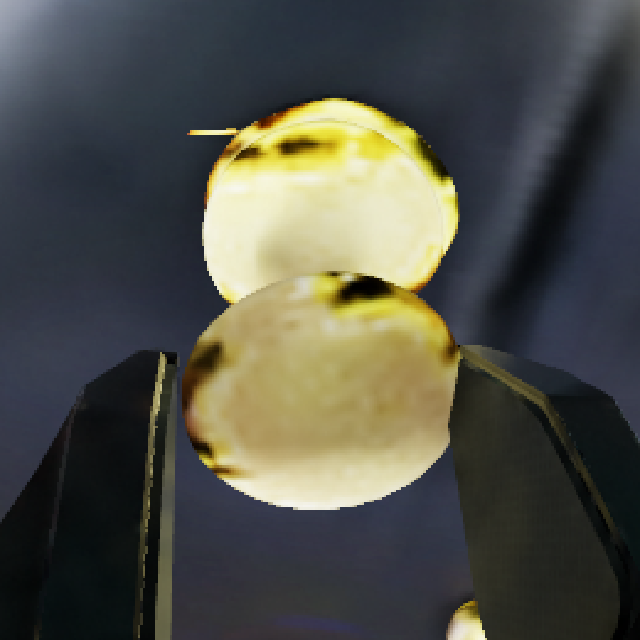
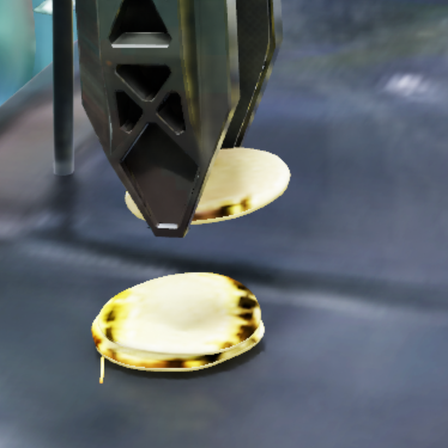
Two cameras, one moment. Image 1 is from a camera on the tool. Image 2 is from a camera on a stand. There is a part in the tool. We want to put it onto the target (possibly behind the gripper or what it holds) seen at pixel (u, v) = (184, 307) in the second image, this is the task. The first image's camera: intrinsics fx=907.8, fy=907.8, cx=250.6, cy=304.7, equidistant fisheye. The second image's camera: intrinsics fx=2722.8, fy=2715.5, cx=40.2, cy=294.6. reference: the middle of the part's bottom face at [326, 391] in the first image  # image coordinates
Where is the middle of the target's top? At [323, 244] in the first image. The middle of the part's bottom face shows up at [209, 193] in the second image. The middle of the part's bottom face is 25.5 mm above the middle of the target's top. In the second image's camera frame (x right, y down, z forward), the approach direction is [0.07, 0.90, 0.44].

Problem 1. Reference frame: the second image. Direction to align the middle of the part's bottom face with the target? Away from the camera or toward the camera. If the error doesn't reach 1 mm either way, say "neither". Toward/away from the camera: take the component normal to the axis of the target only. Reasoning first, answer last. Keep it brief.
The second image: leading end at [209, 193], target at [184, 307]
The first image: leading end at [326, 391], target at [323, 244]
Let g be the gap along the axis, d the offset away from the second image's camera, and s the offset to the right in the second image
s ≈ 6.0 mm
In the second image it looks 22.2 mm out along the axis: 0.9 g + 0.45 d = 22.2
In the first image it looks -0.4 mm across the axis (right is positive): 0.99 d + 0.15 s = -0.4
Solving: g = 25.3 mm, d = -1.3 mm
Answer: away
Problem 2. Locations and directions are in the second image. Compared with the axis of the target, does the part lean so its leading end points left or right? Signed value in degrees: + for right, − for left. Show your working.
Leading end at [209, 193]
10 mm back along its center line: [200, 147]
If it were straight, that would be at [206, 147]
The difference has a component of 6.0 px left
At about 5.13 px/mm, that's 6.0 / 5.13 = 1.2 mm
Its rear end leans asin(1.2 / 10) = 7° that way, so its leading end points right
Answer: 7
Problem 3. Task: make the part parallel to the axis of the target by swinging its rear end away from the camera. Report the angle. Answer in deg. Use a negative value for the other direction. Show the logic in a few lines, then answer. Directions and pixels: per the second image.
Leading end at [209, 193]
10 mm back along its center line: [200, 147]
If it were straight, that would be at [206, 147]
The difference has a component of 0.3 px away from the camera
At about 2.01 px/mm, that's 0.3 / 2.01 = 0.1 mm
Its rear end leans asin(0.1 / 10) = 1° that way, so its leading end points toward the camera
Answer: -1
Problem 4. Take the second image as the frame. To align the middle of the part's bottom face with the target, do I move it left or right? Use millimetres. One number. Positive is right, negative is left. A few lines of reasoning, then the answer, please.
Leading end at [209, 193], target at [184, 307]
Gap along the axis ≈ 25.5 mm
Pushed straight on, it lands at [214, 309]
Its miss has a component of 29.7 px right
Scale that way ≈ 4.98 px/mm
Offset = 29.7 / 4.98 = 6.0 mm
Answer: -6.0
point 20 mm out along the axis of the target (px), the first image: [326, 324]
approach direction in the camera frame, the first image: [0.05, -0.54, 0.84]
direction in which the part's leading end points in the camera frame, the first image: [0.06, -0.44, 0.90]
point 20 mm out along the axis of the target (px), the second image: [179, 217]
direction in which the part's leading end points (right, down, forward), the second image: [0.19, 0.89, 0.41]
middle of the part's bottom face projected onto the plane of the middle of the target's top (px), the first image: [322, 281]
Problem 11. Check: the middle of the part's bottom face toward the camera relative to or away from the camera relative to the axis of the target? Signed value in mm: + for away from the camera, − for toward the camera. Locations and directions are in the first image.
6.1
